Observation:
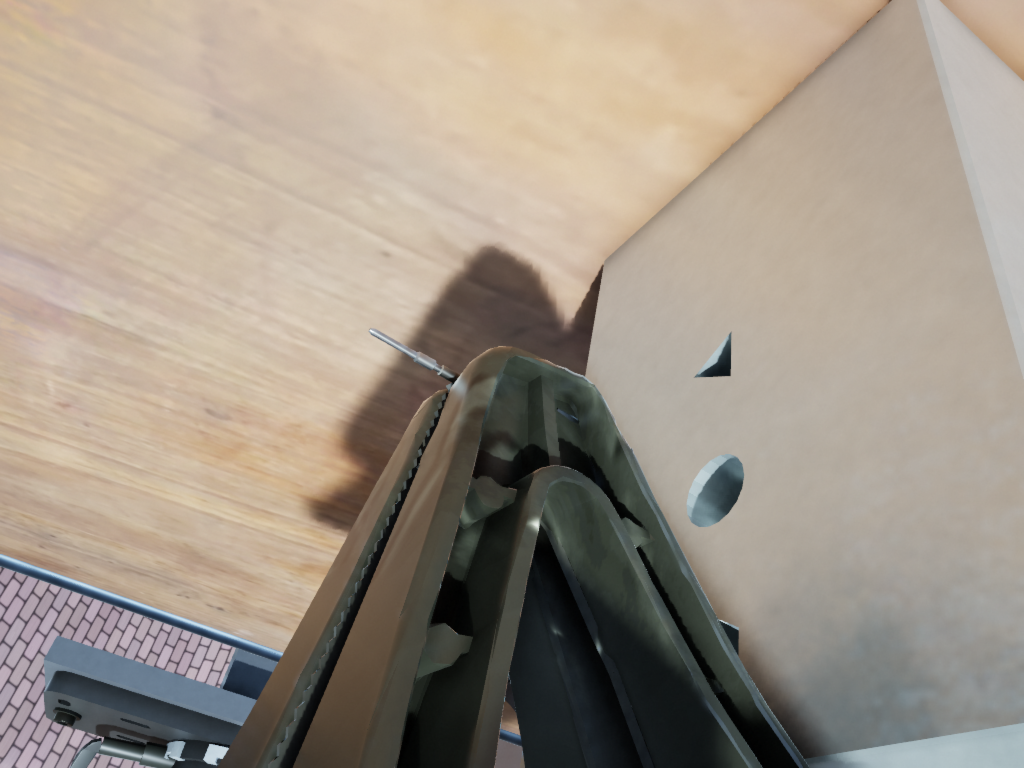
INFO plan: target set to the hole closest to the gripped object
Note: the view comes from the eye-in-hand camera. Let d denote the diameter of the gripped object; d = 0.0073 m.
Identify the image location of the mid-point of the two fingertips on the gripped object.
[508, 389]
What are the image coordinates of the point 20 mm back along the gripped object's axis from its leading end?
[400, 346]
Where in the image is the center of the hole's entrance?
[714, 490]
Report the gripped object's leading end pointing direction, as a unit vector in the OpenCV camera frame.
[0.78, 0.46, 0.42]
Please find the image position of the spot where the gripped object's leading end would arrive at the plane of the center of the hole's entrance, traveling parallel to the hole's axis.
[719, 526]
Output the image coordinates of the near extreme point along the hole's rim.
[736, 501]
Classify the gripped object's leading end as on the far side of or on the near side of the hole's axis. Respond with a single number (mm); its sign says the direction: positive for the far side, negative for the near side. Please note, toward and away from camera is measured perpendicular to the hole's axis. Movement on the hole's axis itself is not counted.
-4.3
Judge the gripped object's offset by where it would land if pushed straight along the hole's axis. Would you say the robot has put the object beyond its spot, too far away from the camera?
No
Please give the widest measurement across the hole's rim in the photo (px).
80 px
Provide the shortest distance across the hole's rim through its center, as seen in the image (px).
47 px
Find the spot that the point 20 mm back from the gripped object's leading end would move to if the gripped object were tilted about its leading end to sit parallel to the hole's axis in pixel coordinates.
[395, 345]
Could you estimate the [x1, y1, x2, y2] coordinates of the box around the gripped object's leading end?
[541, 408, 587, 471]
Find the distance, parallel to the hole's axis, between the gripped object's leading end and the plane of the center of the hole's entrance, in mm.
21.8 mm
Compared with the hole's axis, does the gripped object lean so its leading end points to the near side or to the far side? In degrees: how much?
far side, 6 deg
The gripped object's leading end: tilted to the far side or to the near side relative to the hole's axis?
far side
